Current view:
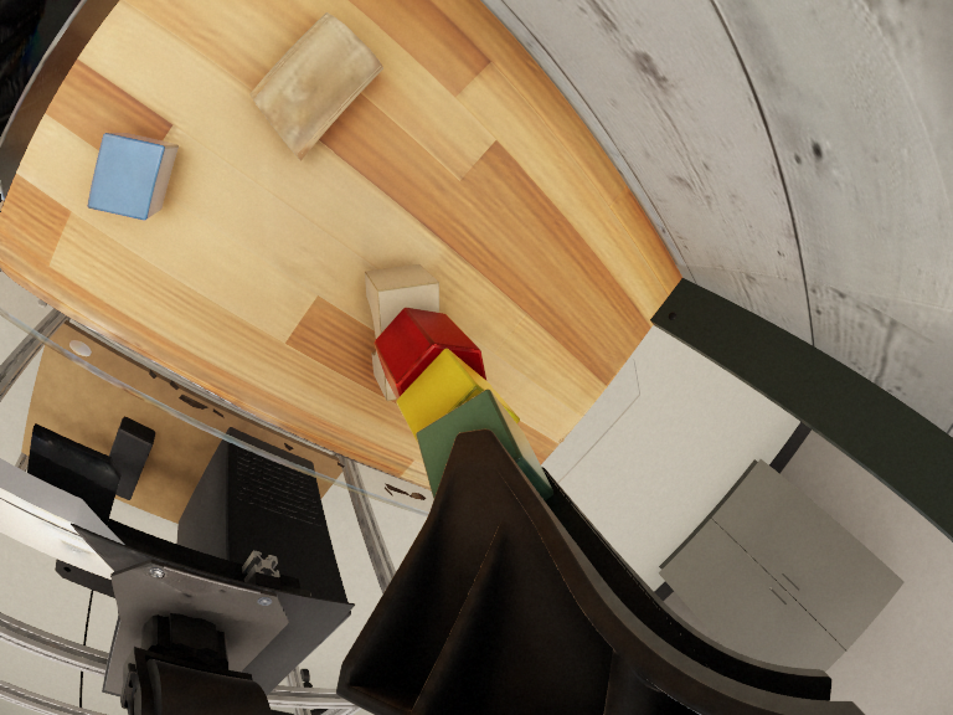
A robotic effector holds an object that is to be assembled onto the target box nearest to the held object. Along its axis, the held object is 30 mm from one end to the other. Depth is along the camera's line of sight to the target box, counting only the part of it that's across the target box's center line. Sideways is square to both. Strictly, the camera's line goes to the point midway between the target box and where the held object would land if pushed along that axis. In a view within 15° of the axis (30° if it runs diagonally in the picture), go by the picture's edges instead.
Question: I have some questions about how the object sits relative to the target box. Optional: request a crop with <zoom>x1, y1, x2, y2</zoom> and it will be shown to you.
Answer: <zoom>350, 310, 560, 520</zoom>
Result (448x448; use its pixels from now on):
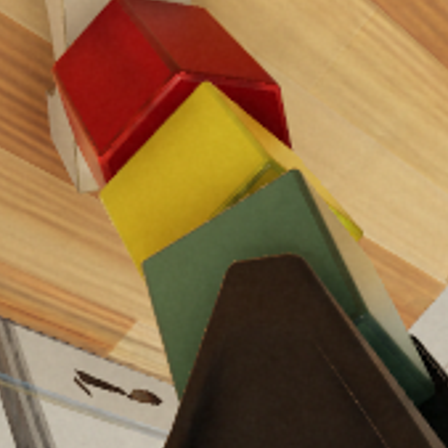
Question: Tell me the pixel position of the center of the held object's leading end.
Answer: (259, 260)
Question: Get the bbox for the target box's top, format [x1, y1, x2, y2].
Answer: [146, 159, 367, 350]
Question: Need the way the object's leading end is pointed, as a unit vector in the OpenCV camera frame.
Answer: [-0.29, -0.58, 0.76]
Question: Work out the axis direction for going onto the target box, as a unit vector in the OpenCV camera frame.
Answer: [-0.42, -0.46, 0.78]
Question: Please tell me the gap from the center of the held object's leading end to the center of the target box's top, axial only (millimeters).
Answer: 4.5 mm
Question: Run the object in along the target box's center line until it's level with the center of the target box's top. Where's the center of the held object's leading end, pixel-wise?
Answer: (248, 244)
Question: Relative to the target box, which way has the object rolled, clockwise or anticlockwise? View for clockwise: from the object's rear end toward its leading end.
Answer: clockwise
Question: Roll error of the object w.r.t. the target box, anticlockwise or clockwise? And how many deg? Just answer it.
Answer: clockwise, 9°
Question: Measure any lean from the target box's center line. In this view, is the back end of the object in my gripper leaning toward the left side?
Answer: Yes
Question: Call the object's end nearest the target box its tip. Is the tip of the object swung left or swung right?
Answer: It's swung right.
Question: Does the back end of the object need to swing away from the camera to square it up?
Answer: No
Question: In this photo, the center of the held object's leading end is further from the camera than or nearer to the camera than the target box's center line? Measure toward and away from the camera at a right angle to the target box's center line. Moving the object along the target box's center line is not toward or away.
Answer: nearer
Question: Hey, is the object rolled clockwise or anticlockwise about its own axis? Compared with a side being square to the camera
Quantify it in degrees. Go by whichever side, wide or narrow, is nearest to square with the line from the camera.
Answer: anticlockwise, 15°
